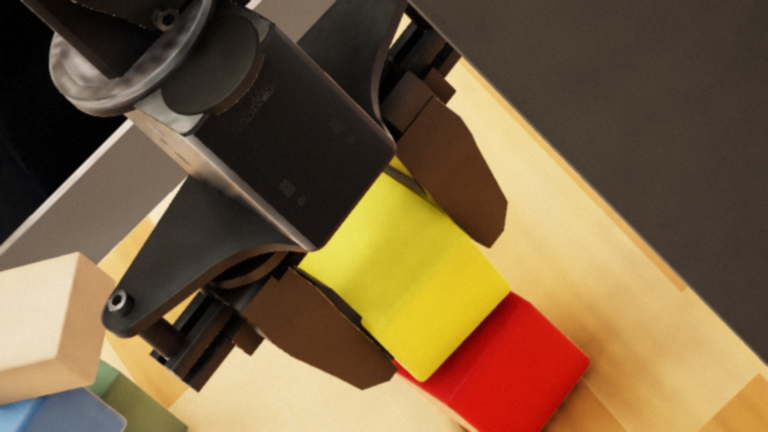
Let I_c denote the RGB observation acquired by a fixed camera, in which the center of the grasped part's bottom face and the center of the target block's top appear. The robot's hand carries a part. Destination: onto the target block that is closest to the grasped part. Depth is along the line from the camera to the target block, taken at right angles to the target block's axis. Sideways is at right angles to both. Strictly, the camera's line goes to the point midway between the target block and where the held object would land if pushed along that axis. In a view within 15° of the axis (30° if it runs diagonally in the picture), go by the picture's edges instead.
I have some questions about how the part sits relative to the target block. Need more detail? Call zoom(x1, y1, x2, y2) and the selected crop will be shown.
zoom(280, 122, 590, 432)
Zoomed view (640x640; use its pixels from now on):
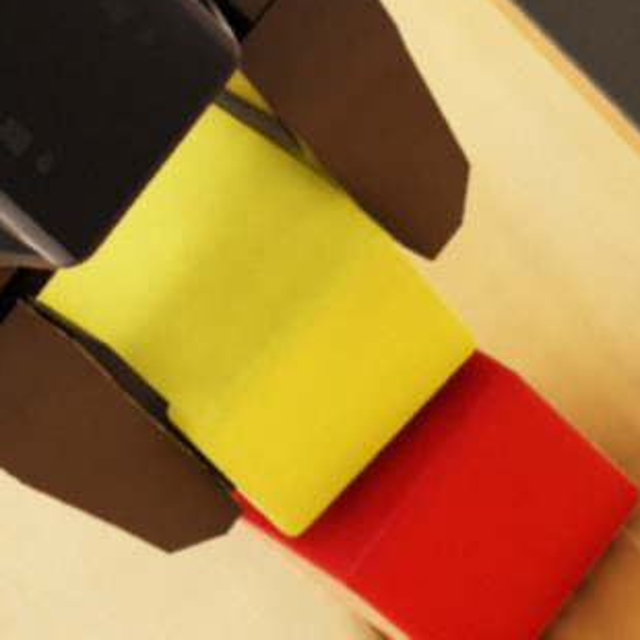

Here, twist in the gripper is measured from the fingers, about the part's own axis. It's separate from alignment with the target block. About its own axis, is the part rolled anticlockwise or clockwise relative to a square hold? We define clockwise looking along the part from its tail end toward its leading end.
Clockwise

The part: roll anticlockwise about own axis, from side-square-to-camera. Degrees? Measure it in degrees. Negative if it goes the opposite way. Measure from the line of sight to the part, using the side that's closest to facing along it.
5

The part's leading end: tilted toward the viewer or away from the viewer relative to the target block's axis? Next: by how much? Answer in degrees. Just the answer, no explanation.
15° away

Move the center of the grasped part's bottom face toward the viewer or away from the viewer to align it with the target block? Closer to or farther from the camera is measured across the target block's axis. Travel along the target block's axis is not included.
Toward

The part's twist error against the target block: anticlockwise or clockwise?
The twist error is clockwise.
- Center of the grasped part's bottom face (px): [306, 369]
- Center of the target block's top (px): [353, 427]
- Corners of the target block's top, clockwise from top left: [357, 275], [513, 369], [348, 585], [196, 484]
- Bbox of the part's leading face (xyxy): [131, 198, 485, 545]
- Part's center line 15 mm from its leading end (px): [256, 314]
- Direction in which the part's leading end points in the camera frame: [0.37, 0.42, 0.83]
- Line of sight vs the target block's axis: 47°
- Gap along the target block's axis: 6 mm
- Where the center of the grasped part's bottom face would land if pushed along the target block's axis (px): [336, 396]
